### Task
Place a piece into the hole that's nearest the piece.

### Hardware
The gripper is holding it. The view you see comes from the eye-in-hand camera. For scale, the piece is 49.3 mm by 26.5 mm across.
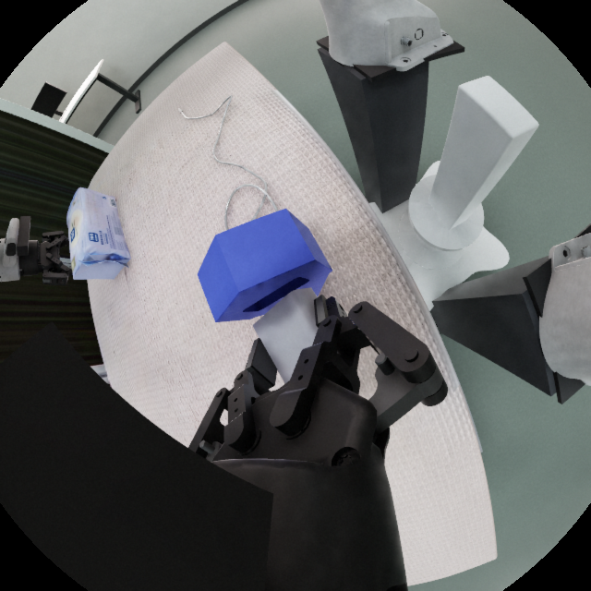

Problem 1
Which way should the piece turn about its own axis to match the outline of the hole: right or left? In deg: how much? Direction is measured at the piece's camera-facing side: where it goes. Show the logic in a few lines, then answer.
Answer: Across its leading end, its midline runs from (262, 323) to (303, 288)
Matched to the hole, that would run from (256, 324) to (308, 288)
So it's rolled about 16° left
Answer: right, 16 degrees

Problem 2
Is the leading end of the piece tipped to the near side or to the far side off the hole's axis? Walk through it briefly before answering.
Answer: If it were straight, the piece would be seen about 79° from end-on
It's seen about 76° from end-on
Its rear end leans 79 - 76 = 3° to the near side, so its leading end points to the far side
Answer: far side

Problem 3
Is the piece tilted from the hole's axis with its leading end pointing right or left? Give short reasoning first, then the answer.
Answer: Leading end at (281, 307)
30 mm back along its center line: (302, 342)
If it were straight, that would be at (299, 344)
The difference has a component of 3.0 px right
At about 1.4 px/mm, that's 3.0 / 1.4 = 2.1 mm
Its rear end leans asin(2.1 / 30) = 4° that way, so its leading end points left
Answer: left
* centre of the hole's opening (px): (276, 295)
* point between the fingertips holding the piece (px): (295, 330)
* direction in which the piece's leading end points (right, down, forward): [-0.50, -0.83, 0.25]

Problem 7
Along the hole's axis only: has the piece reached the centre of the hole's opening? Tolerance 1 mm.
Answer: no
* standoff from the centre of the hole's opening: 8.7 mm
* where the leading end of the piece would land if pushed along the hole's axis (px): (276, 297)
